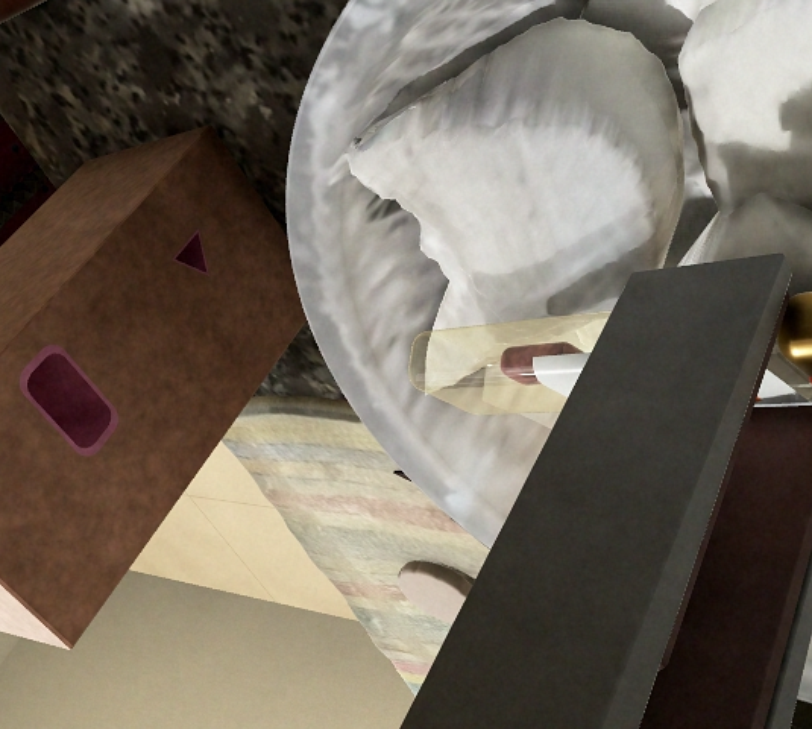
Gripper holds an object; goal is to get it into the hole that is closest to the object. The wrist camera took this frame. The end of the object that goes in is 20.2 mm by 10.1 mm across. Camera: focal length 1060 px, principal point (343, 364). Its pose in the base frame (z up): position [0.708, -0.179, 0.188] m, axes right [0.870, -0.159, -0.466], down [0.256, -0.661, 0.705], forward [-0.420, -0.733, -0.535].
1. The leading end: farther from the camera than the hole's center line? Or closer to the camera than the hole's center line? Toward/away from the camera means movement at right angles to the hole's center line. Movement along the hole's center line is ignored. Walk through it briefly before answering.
Leading end at (440, 374), hole at (70, 401)
Gap along the axis ≈ 88.6 mm
Pushed straight in, it lands at (127, 385)
Its miss has a component of 57.4 px farther from the camera
Scale that way ≈ 3.87 px/mm
Offset = 57.4 / 3.87 = 14.8 mm
Answer: Farther
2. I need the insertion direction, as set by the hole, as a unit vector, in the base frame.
[-0.91, -0.41, 0.00]
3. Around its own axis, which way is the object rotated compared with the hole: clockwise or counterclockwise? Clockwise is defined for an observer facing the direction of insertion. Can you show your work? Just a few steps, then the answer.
Across its leading end, its midline runs from (436, 401) to (444, 348)
Matched to the hole, that would run from (428, 394) to (451, 355)
So it's rolled about 28° counterclockwise
Answer: Counterclockwise
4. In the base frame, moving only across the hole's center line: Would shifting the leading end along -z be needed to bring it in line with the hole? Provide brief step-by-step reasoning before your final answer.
Move down in the image ≈ 3.0 mm, along [0.29, -0.65, 0.70]
Move farther from the camera ≈ -14.9 mm, along [0.29, -0.64, -0.71]
z: 3.0 × 0.7 + -14.9 × -0.71 = 12.7 mm
Answer: No
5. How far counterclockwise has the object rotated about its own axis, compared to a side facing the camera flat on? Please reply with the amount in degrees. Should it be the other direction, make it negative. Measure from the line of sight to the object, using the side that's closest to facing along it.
-20
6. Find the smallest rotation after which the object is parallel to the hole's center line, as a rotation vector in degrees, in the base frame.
[0, -1, -2]
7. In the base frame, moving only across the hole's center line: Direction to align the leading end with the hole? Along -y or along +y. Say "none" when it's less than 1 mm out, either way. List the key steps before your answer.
Move down in the image ≈ 3.0 mm, along [0.29, -0.65, 0.70]
Move farther from the camera ≈ -14.9 mm, along [0.29, -0.64, -0.71]
y: 3.0 × -0.65 + -14.9 × -0.64 = 7.6 mm
Answer: +y
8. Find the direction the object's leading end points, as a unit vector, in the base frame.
[-0.90, -0.43, 0.02]
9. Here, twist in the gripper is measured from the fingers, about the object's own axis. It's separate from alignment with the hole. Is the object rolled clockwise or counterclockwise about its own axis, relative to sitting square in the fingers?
Counterclockwise
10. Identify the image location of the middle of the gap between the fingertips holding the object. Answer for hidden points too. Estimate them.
(743, 357)
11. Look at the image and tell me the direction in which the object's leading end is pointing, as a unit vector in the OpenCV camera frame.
[-0.72, 0.06, 0.69]
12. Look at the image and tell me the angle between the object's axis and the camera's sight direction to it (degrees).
52°
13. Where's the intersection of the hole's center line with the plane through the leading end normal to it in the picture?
(382, 395)
